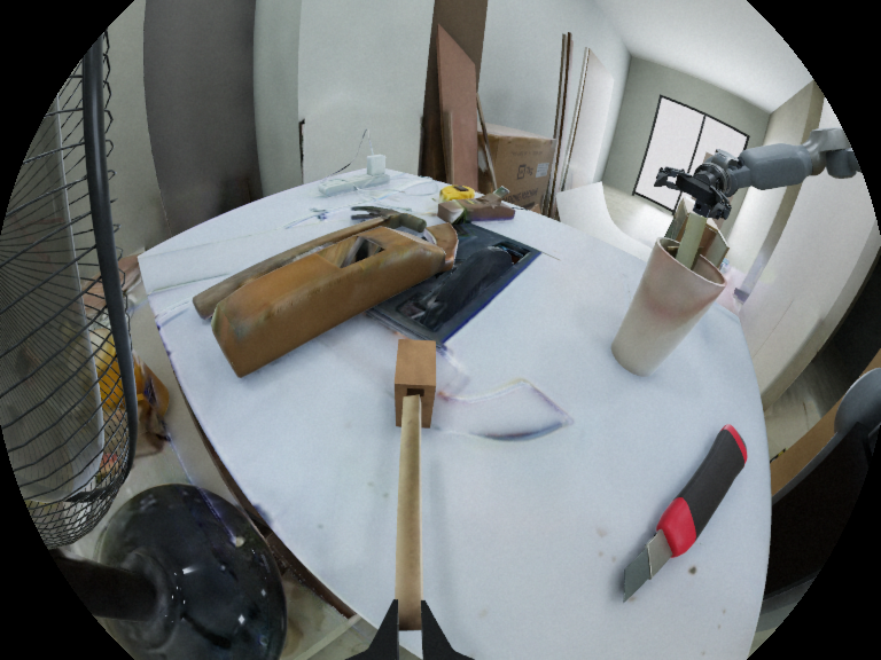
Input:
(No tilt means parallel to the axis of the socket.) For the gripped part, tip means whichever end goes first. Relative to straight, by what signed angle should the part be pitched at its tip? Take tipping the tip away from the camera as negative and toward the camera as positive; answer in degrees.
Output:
+11.2°

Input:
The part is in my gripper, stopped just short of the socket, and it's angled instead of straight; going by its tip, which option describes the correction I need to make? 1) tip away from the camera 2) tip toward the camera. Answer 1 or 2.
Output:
2

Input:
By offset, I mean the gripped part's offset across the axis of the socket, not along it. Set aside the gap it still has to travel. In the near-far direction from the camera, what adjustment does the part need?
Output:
Move it farther from the camera.

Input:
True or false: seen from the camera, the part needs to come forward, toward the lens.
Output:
False

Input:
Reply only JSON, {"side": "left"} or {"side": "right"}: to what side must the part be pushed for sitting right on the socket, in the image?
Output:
{"side": "right"}

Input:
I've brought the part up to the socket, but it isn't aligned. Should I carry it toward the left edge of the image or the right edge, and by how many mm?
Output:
The right edge, 1.6 mm
